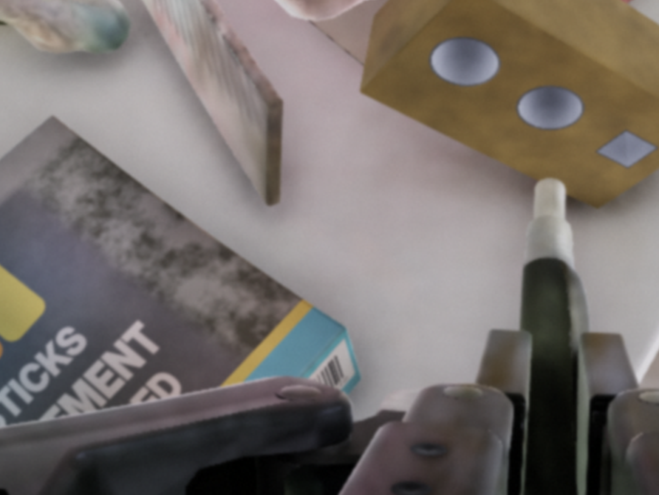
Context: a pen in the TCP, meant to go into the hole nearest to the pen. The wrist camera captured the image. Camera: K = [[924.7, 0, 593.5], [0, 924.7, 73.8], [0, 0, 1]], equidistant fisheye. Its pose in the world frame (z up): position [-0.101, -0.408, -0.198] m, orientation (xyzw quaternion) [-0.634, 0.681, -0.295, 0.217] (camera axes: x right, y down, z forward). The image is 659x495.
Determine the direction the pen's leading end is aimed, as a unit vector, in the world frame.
[0.99, -0.08, -0.14]

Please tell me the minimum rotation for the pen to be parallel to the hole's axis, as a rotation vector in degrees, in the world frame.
[-1, -8, 1]

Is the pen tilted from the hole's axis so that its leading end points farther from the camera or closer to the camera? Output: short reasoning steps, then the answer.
If it were straight, the pen would be seen about 54° from end-on
It's seen about 47° from end-on
Its tail end leans 54 - 47 = 7° closer to the camera, so its leading end points farther from the camera
So: farther

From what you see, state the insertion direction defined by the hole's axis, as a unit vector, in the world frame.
[1.00, -0.07, 0.00]

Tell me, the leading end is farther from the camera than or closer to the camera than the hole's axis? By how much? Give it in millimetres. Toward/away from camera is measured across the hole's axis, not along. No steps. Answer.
0.3 mm farther

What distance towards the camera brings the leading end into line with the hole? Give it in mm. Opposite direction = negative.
0.3
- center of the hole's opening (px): (550, 108)
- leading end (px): (550, 187)
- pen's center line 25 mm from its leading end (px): (549, 285)
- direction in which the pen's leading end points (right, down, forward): [-0.03, -0.64, 0.77]
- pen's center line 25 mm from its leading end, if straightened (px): (550, 295)
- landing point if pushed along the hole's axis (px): (550, 109)
